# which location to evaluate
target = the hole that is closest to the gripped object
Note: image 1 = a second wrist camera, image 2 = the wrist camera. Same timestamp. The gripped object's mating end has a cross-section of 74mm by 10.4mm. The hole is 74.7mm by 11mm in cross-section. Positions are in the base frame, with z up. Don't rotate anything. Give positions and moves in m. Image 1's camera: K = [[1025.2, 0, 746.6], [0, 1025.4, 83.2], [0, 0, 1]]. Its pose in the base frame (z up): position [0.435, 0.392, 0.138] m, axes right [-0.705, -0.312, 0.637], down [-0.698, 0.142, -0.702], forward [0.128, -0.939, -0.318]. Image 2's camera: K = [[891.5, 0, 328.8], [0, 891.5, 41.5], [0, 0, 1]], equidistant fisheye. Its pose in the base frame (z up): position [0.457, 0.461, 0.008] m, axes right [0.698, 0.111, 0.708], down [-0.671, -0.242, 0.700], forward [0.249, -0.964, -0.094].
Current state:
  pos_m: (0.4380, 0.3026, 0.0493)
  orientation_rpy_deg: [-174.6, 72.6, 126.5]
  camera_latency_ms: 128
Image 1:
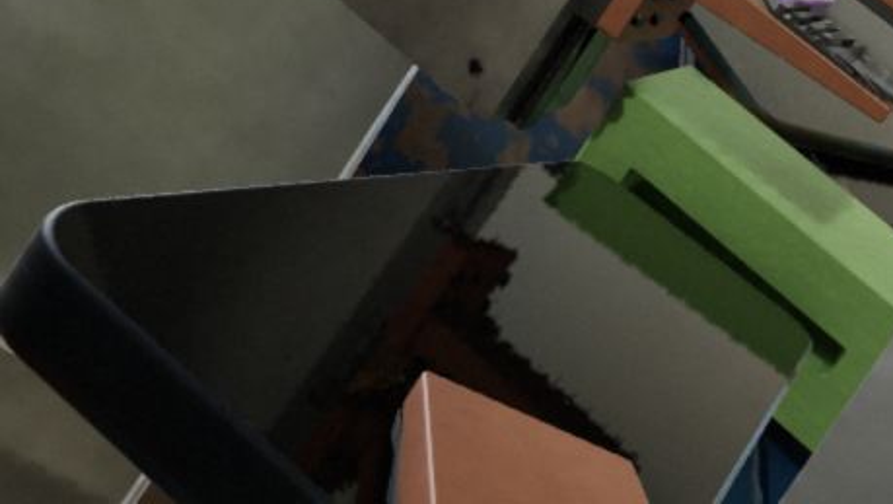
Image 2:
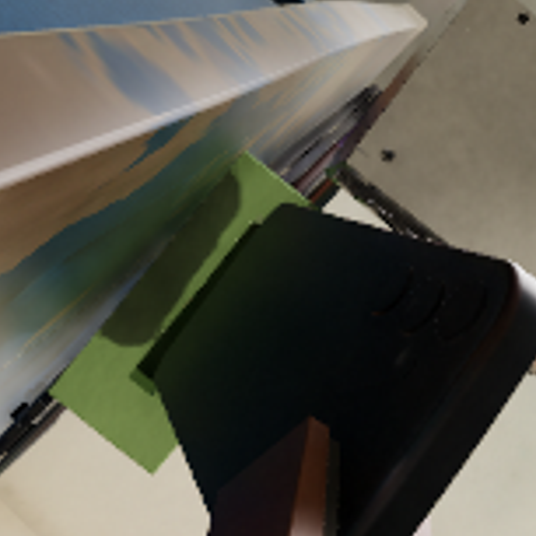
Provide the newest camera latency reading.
128 ms
